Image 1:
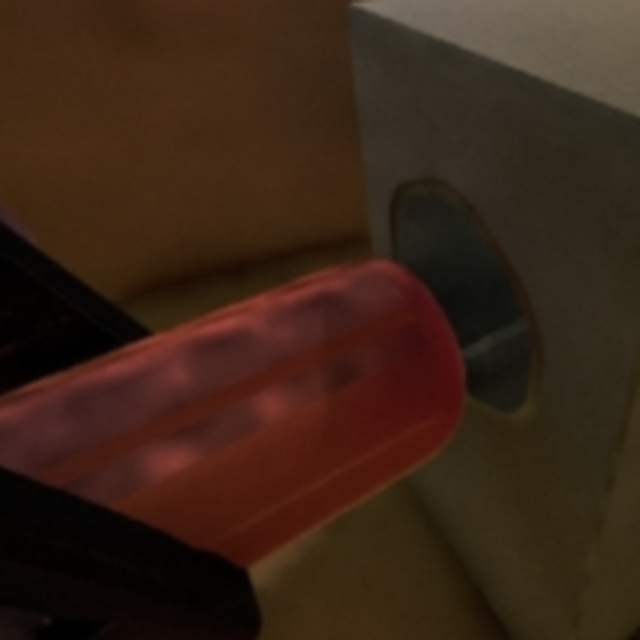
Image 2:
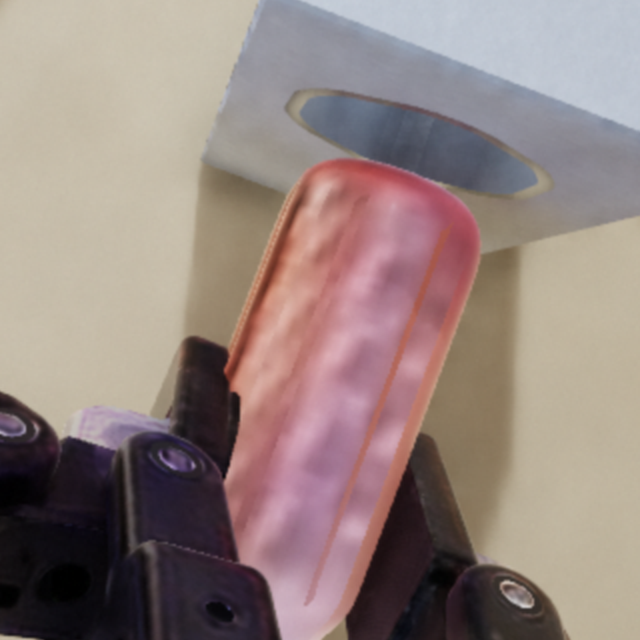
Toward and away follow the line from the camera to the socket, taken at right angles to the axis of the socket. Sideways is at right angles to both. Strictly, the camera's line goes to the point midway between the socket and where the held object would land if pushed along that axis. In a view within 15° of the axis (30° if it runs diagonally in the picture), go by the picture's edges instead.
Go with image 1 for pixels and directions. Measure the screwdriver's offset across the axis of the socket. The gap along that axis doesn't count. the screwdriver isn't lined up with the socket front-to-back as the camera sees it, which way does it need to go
forward, toward the camera
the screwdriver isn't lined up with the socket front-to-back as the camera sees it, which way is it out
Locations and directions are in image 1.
back, away from the camera
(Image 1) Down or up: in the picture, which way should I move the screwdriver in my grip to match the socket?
up
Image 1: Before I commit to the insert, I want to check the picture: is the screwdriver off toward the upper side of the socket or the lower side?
It's off toward the lower side in the picture.
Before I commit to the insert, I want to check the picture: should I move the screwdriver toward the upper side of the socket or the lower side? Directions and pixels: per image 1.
Move it toward the upper side in the picture.
